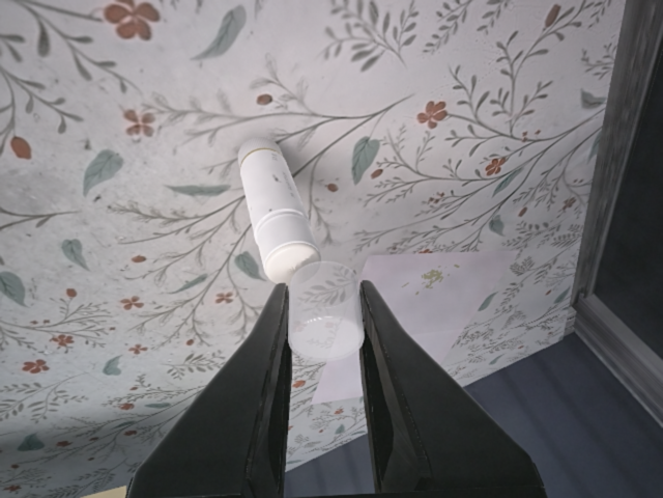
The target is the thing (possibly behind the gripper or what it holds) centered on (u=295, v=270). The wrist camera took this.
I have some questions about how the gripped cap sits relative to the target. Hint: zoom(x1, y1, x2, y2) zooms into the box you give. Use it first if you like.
zoom(220, 200, 390, 370)
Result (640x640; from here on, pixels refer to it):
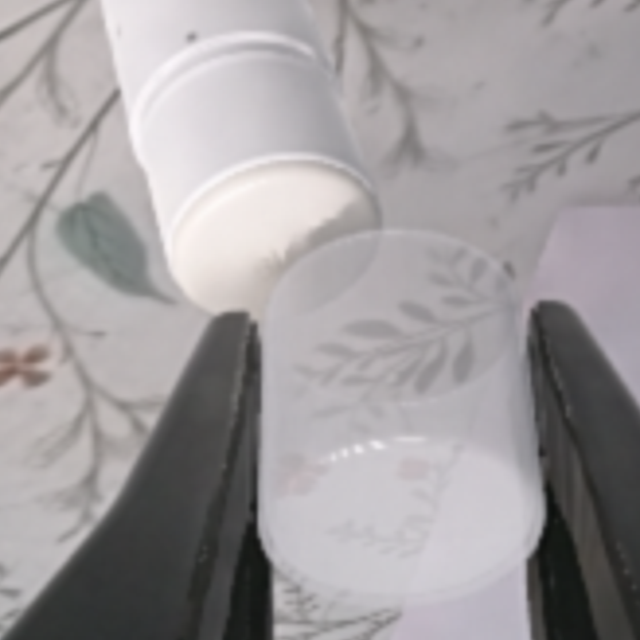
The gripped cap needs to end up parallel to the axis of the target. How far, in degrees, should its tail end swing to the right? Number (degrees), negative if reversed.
13.3
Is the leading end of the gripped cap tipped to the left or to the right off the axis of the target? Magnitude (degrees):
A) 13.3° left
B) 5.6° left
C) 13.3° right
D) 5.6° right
C
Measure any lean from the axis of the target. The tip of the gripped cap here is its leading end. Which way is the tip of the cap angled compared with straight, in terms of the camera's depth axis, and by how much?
Away from the camera, 5.2°
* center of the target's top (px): (284, 263)
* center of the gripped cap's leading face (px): (393, 322)
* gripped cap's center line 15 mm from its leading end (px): (398, 440)
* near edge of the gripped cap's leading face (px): (368, 229)
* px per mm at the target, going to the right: 9.6
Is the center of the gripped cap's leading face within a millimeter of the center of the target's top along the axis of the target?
no
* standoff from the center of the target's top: 11.1 mm
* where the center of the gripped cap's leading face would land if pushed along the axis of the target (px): (365, 246)
